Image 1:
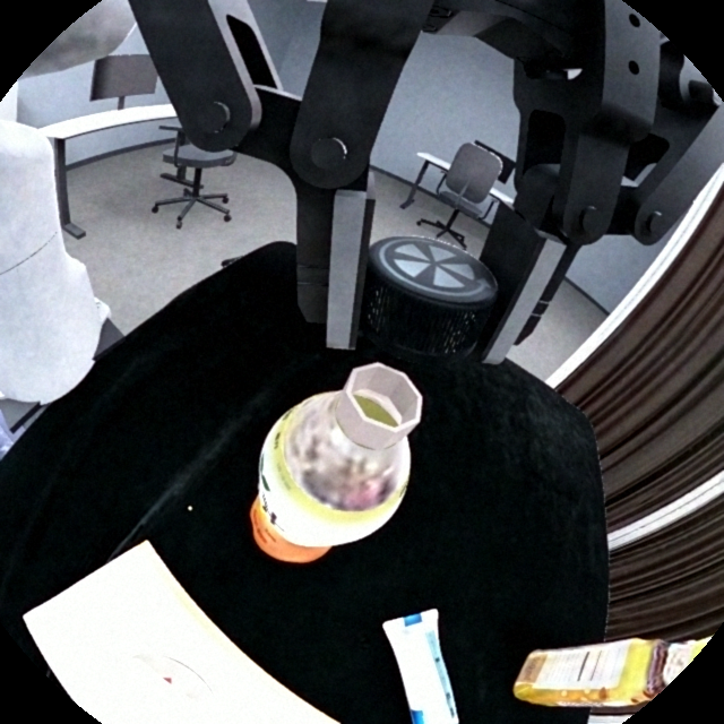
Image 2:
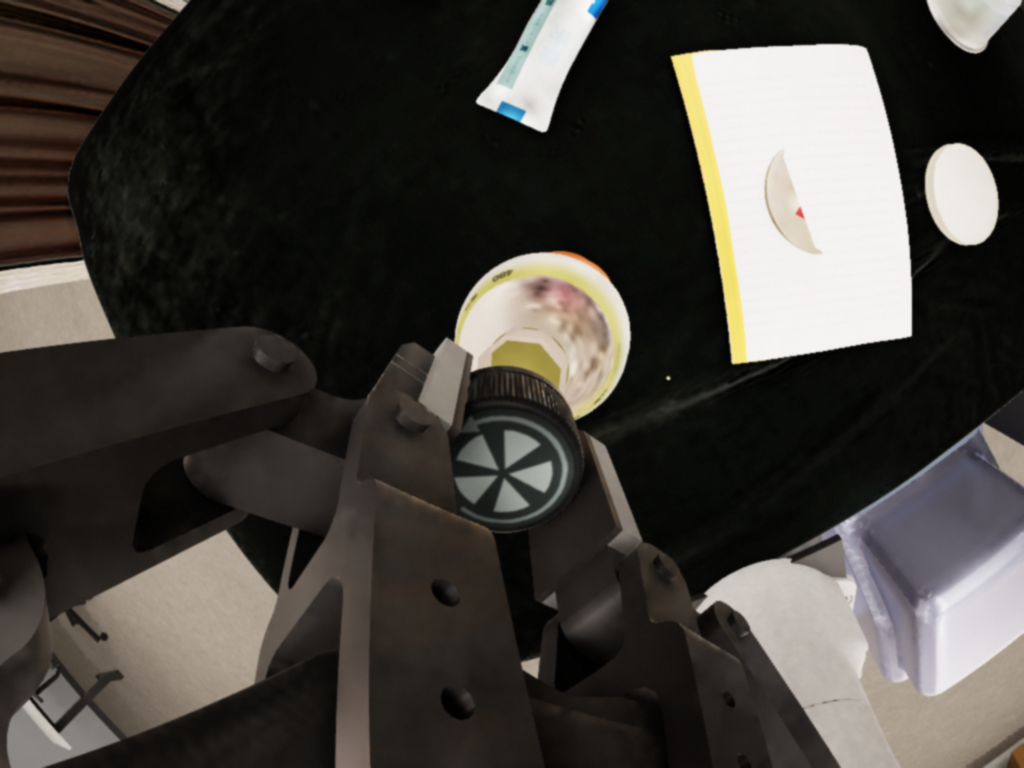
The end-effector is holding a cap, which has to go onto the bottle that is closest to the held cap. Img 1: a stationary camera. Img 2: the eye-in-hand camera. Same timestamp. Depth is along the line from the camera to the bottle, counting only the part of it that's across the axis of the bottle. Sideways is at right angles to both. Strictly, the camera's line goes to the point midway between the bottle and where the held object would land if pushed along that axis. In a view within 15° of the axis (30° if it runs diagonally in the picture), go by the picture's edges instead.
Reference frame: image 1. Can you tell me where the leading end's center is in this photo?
[417, 318]
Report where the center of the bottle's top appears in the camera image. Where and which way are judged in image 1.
[386, 394]
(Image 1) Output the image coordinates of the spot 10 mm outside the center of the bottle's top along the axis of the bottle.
[400, 374]
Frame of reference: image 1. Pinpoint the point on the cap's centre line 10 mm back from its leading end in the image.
[427, 286]
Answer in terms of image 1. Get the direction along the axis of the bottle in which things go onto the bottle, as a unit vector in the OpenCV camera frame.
[-0.34, 0.64, 0.69]
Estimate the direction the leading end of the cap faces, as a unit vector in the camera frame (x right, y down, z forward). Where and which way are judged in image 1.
[-0.13, 0.67, 0.73]
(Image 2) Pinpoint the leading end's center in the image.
[502, 432]
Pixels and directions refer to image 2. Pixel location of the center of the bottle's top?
[520, 380]
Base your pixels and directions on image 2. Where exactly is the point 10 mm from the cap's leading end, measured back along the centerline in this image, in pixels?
[503, 456]
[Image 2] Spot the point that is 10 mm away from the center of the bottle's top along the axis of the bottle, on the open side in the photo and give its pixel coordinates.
[514, 390]
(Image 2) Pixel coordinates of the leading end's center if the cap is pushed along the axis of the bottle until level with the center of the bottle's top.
[520, 396]
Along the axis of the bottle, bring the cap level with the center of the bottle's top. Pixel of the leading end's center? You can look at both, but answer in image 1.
[377, 383]
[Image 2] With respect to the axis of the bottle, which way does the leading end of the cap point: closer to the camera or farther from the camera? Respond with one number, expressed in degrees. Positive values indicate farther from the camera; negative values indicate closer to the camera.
-2
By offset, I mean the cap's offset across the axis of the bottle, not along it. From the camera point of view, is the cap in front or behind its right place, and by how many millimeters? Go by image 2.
Behind, 4 mm
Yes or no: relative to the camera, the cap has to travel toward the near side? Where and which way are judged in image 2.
Yes
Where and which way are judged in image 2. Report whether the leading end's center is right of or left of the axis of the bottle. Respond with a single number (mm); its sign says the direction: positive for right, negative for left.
2
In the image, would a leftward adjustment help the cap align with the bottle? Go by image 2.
Yes
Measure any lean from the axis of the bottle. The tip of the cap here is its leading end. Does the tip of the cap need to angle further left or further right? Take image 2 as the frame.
Further right
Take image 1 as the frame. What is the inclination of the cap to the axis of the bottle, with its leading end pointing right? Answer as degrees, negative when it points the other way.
11
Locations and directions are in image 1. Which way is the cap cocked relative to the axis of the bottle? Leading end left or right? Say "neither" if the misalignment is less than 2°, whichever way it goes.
right
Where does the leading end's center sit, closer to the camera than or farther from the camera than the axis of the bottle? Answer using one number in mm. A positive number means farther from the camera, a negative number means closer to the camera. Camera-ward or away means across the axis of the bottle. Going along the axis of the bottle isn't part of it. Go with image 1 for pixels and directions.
2
